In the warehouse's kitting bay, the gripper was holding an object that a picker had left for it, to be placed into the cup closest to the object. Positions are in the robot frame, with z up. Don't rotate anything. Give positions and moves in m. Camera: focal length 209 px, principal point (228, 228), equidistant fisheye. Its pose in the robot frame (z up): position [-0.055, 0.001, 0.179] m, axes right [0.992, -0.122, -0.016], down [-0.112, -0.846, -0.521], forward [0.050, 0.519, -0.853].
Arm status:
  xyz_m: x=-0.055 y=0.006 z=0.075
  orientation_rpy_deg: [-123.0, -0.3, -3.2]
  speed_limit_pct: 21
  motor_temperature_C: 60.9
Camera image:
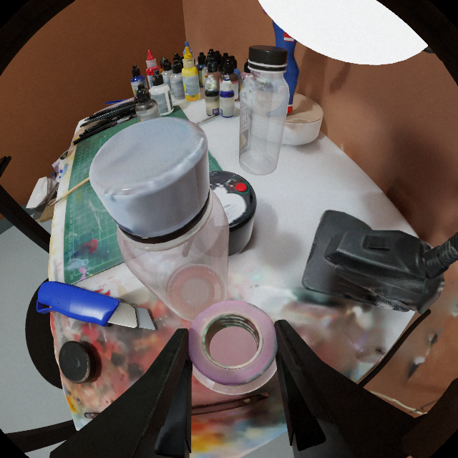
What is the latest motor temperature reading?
60.9 C
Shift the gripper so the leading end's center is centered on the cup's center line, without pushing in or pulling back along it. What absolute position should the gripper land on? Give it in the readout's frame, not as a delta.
x=-0.055 y=0.005 z=0.075
